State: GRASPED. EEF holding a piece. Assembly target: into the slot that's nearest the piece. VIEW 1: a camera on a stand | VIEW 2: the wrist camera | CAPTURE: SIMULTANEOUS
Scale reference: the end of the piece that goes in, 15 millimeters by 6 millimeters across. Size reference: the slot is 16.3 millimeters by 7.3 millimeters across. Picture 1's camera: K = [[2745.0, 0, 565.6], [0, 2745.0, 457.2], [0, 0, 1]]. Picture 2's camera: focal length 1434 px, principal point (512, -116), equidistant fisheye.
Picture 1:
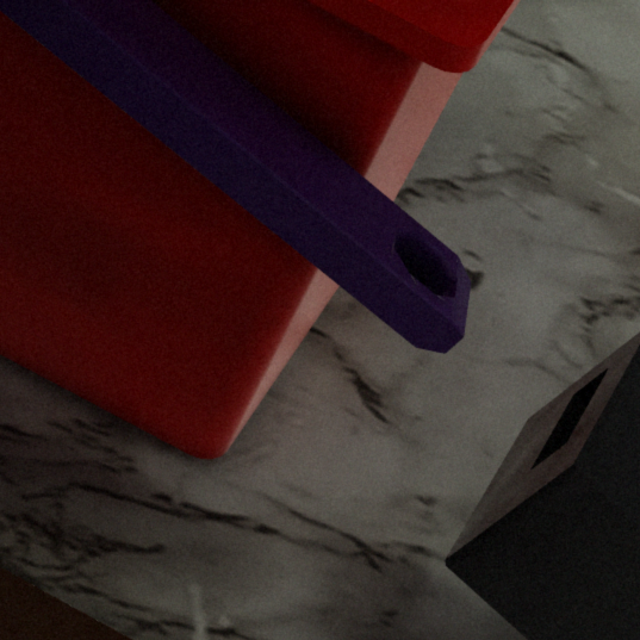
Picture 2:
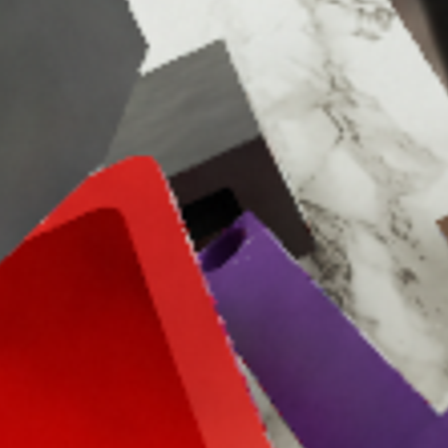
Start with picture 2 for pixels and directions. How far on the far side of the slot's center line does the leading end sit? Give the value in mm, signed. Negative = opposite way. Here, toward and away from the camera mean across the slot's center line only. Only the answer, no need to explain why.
-3.3

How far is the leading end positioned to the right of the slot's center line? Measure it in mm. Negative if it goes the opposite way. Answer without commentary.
3.0

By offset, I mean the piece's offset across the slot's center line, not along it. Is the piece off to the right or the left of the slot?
It's off to the right.

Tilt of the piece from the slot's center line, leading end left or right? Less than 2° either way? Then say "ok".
Left

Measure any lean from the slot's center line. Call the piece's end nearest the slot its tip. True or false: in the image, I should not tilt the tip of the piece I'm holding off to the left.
True

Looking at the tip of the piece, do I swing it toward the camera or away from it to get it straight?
Toward

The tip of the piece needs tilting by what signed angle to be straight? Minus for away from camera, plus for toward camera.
+5°

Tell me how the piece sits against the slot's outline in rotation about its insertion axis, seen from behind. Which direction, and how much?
Counterclockwise, 15 degrees

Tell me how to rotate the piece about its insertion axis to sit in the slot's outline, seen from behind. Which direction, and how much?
Clockwise, 15 degrees
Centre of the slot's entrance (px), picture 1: (570, 418)
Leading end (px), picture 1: (459, 319)
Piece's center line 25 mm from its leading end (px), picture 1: (301, 189)
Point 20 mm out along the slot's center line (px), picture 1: (452, 308)
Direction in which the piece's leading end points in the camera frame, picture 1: [0.72, 0.59, 0.36]
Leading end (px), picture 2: (221, 246)
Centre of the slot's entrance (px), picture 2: (196, 220)
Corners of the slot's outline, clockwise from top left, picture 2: (146, 222), (229, 185), (246, 218), (164, 255)
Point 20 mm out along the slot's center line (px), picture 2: (209, 269)
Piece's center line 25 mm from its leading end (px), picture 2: (261, 297)
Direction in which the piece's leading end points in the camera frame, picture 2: [-0.42, -0.07, 0.90]
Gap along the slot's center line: 19.2 mm
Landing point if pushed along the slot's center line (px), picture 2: (208, 200)
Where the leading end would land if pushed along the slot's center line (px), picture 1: (573, 425)
